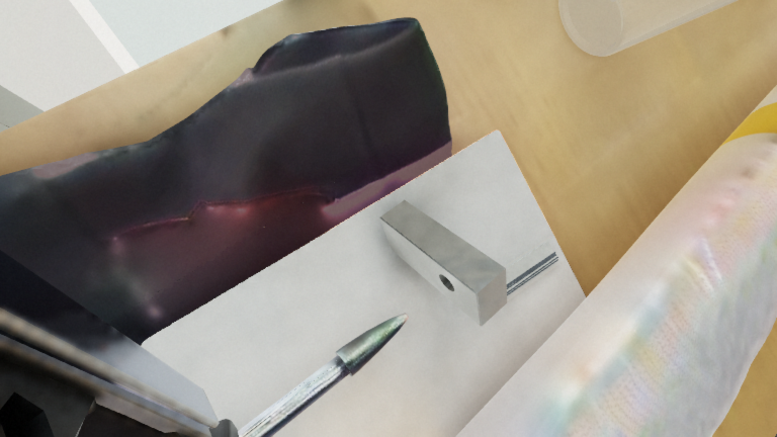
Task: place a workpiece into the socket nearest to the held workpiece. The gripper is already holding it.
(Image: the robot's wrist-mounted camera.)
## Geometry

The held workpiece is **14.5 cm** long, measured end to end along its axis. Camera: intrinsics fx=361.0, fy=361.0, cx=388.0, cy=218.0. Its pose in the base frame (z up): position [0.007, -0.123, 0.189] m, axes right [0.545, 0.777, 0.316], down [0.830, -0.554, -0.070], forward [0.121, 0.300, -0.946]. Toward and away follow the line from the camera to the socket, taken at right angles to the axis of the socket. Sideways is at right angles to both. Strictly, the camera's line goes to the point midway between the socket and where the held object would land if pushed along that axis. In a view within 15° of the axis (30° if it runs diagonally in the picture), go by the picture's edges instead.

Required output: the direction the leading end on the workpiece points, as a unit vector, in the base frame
[0.07, 0.99, -0.12]
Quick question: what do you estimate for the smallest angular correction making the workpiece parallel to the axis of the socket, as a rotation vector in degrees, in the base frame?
[7, 0, 4]
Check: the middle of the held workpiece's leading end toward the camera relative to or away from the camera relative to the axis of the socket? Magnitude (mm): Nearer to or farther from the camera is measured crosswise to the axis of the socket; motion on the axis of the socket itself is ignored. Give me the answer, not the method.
Away, 4 mm
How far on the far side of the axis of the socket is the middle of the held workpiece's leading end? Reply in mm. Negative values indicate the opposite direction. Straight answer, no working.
4
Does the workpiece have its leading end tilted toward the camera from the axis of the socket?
No
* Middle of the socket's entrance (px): [446, 282]
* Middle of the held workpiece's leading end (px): [406, 315]
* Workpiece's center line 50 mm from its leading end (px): [291, 407]
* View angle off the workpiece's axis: 71 degrees
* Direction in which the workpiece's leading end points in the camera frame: [0.77, -0.48, 0.42]
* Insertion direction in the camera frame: [0.78, -0.55, 0.30]
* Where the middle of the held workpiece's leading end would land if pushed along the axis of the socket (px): [443, 284]
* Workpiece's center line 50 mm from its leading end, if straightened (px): [294, 408]
